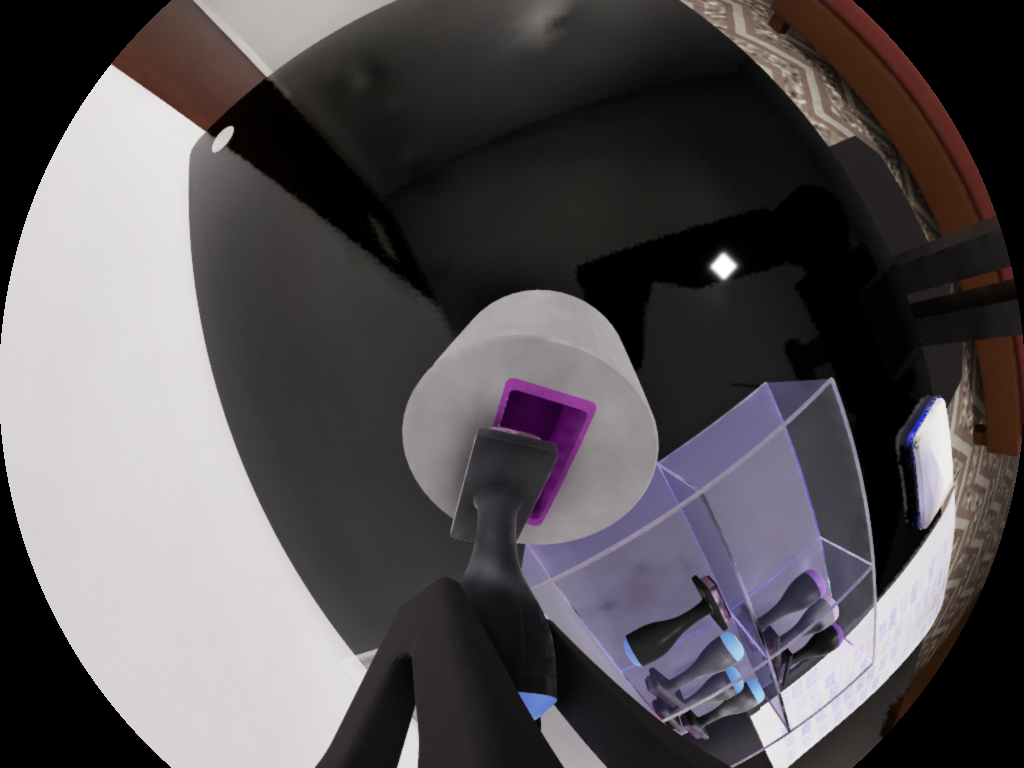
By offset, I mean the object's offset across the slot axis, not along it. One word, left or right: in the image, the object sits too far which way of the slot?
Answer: left
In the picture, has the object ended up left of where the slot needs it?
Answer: Yes
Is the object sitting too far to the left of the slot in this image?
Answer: Yes
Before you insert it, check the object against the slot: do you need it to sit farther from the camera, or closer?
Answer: Closer
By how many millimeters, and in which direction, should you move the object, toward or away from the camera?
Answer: 4.7 mm toward the camera
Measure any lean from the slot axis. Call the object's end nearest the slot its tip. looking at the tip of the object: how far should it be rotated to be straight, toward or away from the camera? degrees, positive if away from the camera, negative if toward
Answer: +2°
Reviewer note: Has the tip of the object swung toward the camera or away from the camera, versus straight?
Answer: The tip has swung 2° toward the camera.
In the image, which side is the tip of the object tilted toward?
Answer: Left
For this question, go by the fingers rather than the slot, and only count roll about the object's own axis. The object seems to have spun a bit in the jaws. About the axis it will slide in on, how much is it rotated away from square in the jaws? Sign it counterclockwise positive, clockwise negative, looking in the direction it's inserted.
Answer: 30°
